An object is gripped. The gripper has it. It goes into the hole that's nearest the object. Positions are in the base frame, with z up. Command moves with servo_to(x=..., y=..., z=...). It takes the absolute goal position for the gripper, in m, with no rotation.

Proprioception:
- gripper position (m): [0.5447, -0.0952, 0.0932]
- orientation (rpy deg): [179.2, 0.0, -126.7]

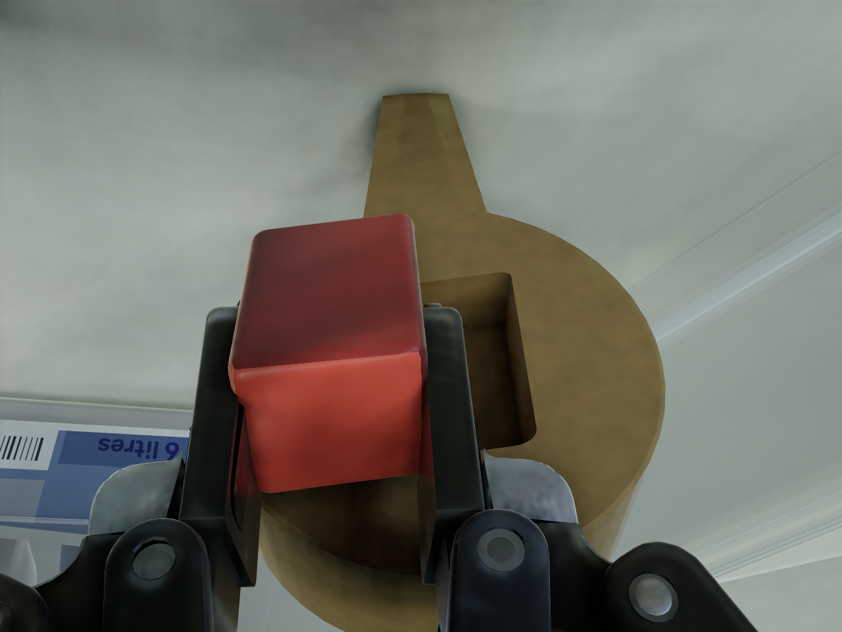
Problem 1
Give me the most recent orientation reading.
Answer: [179.2, 0.0, -126.7]

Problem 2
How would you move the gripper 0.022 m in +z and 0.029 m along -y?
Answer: servo_to(x=0.5447, y=-0.1242, z=0.1152)
